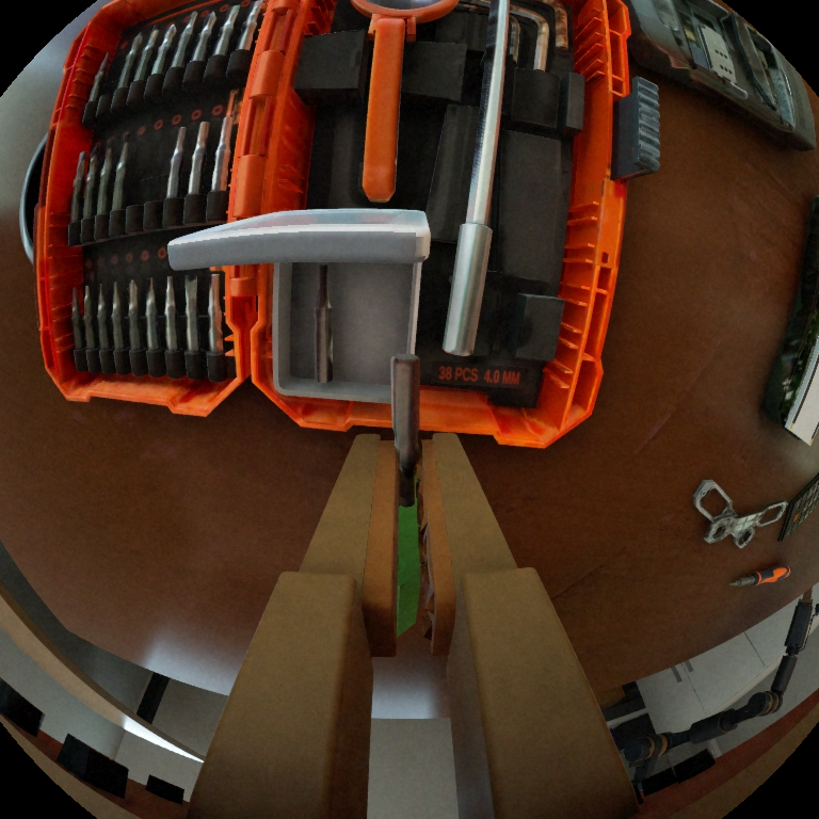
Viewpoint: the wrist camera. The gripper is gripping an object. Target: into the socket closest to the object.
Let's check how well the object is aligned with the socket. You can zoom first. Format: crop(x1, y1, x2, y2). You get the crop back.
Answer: crop(200, 300, 560, 660)
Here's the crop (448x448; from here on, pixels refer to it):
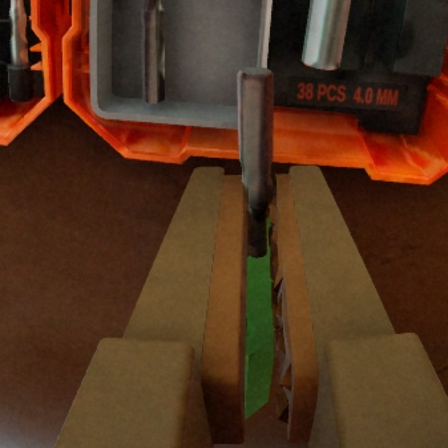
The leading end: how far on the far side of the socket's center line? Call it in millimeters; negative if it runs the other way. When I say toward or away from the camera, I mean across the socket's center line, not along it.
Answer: -4
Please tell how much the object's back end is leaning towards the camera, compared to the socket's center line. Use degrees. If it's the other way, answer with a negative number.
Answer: 0
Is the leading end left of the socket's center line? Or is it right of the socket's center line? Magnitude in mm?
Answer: right, 2 mm
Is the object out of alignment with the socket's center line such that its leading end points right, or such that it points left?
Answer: right
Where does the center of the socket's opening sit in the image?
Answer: (239, 327)
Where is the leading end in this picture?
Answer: (257, 253)
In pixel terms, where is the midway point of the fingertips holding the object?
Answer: (257, 208)
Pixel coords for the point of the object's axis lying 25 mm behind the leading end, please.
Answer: (255, 93)
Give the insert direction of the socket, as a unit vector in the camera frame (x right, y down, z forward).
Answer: [-0.06, 0.92, 0.40]
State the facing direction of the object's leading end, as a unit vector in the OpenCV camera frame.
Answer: [0.01, 0.92, 0.39]
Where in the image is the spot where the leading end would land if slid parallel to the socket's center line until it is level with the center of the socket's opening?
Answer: (251, 342)
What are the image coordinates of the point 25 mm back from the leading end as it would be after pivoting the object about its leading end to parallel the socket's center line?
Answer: (268, 94)
